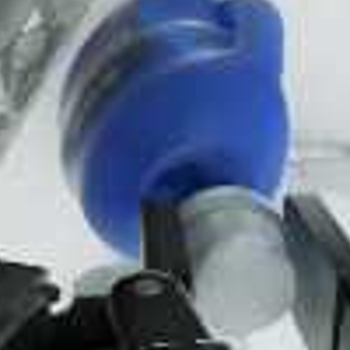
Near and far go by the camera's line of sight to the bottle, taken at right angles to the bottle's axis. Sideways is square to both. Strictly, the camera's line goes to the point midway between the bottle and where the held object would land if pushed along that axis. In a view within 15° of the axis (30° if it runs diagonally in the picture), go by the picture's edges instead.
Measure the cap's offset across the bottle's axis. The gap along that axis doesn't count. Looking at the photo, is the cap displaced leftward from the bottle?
No
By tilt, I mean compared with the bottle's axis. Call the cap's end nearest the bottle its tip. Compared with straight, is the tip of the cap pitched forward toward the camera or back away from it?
The tip is pitched back away from the camera.
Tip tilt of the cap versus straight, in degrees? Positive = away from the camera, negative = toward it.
+4°
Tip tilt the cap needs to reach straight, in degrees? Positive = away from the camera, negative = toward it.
-4°
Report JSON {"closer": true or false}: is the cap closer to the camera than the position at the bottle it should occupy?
{"closer": false}
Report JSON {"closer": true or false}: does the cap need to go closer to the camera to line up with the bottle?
{"closer": true}
